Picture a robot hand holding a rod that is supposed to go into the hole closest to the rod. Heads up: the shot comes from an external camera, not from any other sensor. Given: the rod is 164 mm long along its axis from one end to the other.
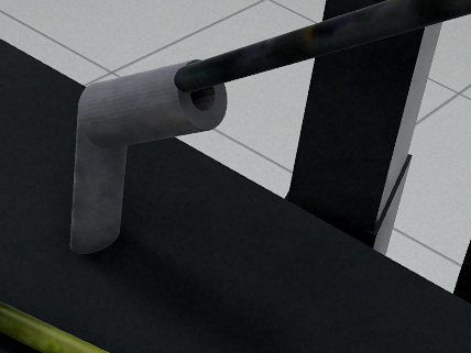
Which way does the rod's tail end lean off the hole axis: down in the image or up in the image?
Up

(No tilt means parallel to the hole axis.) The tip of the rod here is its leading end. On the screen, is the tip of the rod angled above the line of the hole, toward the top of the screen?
No

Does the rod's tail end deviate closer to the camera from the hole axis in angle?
Yes

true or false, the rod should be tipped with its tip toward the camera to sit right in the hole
true

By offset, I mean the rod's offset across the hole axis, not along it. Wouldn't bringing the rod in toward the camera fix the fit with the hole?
No

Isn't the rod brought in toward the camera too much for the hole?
Yes
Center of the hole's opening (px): (203, 94)
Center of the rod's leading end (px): (183, 80)
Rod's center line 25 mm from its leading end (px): (249, 60)
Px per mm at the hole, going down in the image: 4.0
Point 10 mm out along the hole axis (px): (231, 89)
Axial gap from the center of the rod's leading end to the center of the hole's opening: 1.9 mm
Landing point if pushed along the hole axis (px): (177, 81)
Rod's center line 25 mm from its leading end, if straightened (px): (258, 64)
